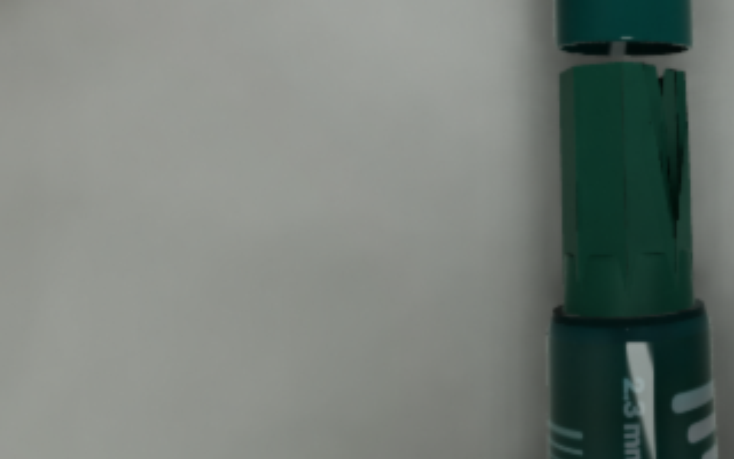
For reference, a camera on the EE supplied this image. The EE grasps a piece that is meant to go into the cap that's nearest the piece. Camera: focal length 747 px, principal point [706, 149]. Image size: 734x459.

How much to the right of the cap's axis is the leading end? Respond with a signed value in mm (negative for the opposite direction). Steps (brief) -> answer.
Leading end at [623, 72], cap at [624, 48]
Gap along the axis ≈ 3.4 mm
Pushed straight in, it lands at [622, 44]
Its miss has a component of 1.4 px to the left
Scale that way ≈ 7.94 px/mm
Offset = 1.4 / 7.94 = 0.2 mm
Answer: -0.2
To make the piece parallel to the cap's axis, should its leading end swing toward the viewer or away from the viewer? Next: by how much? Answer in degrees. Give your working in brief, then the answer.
Leading end at [623, 72]
30 mm back along its center line: [629, 317]
If it were straight, that would be at [628, 313]
The difference has a component of 5.4 px toward the viewer
At about 2.03 px/mm, that's 5.4 / 2.03 = 2.7 mm
Its tail end leans asin(2.7 / 30) = 5° that way, so its leading end points away from the viewer
Answer: toward, 5°
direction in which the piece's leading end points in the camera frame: [-0.03, -1.00, 0.06]
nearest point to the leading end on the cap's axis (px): [624, 75]
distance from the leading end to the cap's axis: 4.8 mm
